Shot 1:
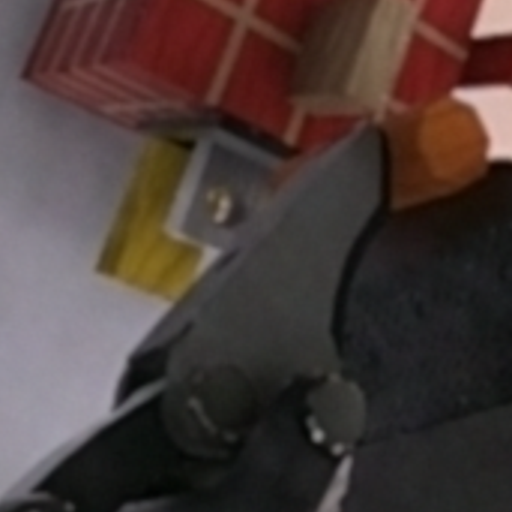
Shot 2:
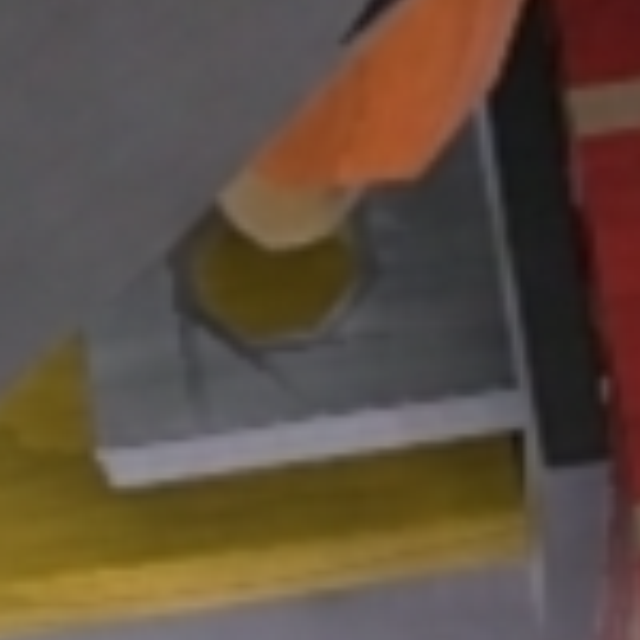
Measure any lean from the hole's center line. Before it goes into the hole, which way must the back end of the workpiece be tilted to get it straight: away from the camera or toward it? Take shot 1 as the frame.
The back end must be tilted 5° away from the camera.
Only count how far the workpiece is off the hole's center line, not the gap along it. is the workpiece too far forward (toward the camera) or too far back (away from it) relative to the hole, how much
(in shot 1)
too far back, 1.7 mm
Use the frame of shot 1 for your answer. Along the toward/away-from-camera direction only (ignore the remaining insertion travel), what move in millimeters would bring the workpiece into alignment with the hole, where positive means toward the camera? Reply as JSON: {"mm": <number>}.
{"mm": 1.7}
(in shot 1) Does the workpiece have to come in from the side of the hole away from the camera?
Yes
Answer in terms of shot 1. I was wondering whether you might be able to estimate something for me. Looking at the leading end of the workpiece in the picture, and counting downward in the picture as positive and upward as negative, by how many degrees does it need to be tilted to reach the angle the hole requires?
-12°
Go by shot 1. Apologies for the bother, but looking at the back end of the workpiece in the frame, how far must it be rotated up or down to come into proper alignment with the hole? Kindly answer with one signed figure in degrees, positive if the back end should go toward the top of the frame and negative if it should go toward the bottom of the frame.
-12°
